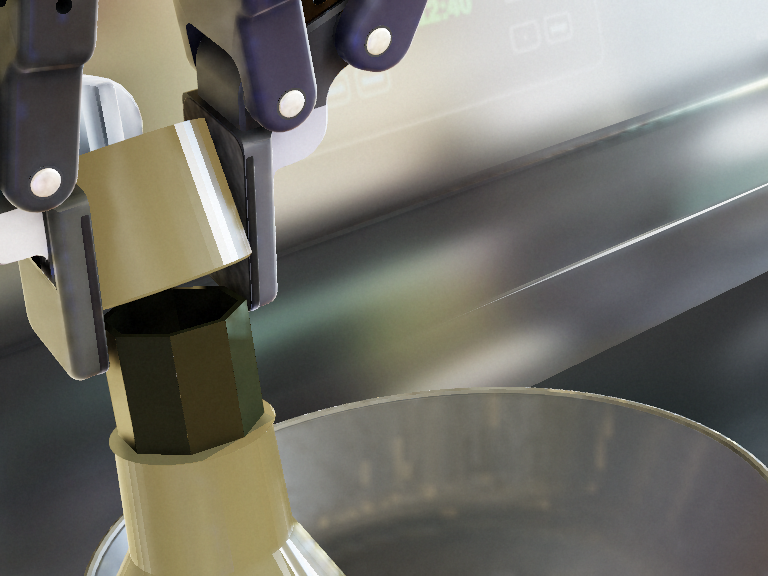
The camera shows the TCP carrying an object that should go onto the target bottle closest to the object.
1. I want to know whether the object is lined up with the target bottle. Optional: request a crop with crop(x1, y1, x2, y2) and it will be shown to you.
crop(40, 70, 380, 410)
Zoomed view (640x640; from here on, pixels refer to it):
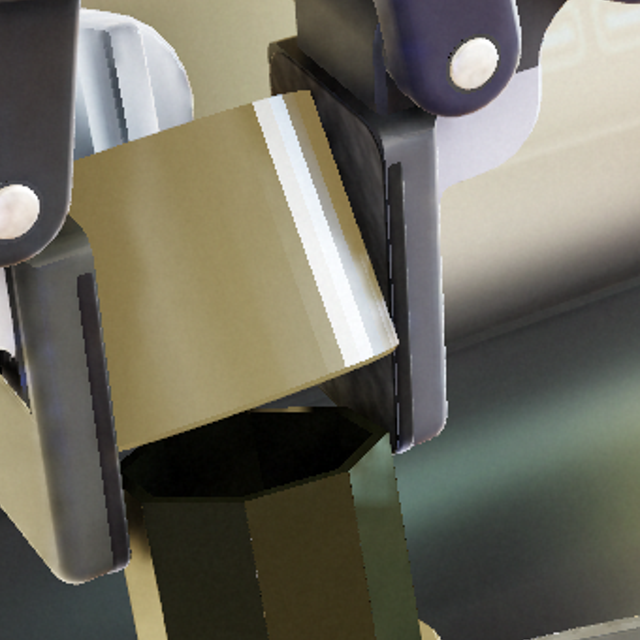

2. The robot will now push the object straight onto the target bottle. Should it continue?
Not yet. Swing the object's rear end 9.6° to the right and 14.9° toward the viewer, pivoting on its bottom. Then guide it straight on.

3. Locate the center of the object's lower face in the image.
[239, 403]

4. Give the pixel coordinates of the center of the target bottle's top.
[247, 452]

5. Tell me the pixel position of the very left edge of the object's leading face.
[76, 461]

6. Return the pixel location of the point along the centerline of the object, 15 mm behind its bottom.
[185, 252]

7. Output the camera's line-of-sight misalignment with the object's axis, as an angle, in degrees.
87.3

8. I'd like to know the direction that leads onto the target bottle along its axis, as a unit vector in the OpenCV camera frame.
[0.12, 0.94, 0.33]

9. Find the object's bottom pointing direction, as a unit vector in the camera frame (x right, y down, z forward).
[0.32, 0.94, 0.10]

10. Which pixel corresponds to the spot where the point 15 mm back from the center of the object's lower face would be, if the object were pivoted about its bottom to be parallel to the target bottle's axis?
[212, 251]

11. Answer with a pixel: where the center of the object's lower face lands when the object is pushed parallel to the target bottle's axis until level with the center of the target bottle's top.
[247, 449]
